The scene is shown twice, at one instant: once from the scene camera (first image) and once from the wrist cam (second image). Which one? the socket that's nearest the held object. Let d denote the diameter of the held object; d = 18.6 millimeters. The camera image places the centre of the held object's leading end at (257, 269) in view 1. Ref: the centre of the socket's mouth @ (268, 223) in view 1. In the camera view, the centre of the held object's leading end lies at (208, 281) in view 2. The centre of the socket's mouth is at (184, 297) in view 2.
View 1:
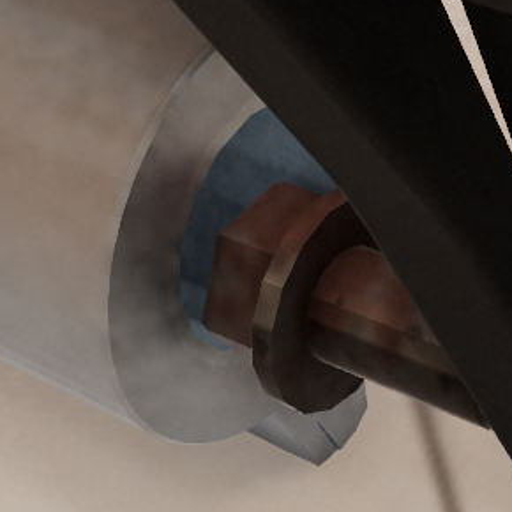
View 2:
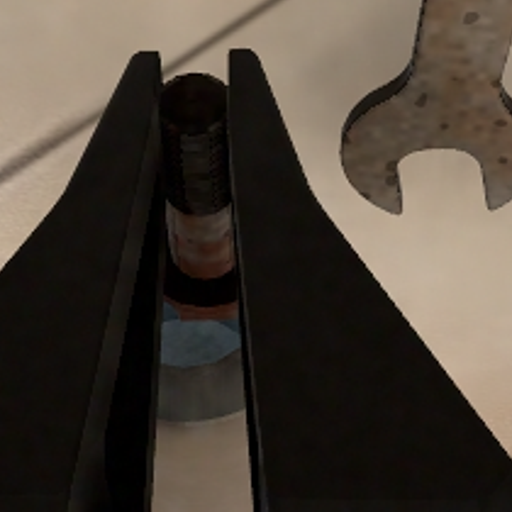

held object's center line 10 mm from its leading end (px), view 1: (353, 307)
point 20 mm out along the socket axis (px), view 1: (463, 304)
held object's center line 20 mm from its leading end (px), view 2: (201, 205)
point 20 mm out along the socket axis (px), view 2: (179, 221)
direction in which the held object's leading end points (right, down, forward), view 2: [0.11, 0.64, 0.76]
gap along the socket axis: 1.3 mm
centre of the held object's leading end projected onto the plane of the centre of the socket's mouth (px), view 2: (208, 286)
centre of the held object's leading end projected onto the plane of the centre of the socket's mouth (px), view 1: (245, 264)
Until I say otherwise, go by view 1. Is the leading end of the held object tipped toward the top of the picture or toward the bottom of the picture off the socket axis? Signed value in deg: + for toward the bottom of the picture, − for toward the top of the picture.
+1
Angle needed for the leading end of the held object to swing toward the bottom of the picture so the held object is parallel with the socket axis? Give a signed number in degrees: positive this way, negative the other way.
-1
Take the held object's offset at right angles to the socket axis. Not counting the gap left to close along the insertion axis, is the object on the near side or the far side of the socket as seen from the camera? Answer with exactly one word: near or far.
near
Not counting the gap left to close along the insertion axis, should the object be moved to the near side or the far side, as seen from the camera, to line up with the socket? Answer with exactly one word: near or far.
far
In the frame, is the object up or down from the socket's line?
It's down from the line in the frame.
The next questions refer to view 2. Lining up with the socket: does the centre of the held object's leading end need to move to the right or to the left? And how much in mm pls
3.6 mm left
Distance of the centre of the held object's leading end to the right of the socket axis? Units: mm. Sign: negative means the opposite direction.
+3.6
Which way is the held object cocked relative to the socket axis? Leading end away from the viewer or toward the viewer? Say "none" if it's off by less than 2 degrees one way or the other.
none
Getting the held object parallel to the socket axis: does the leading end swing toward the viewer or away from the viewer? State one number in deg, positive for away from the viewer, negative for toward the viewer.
-1
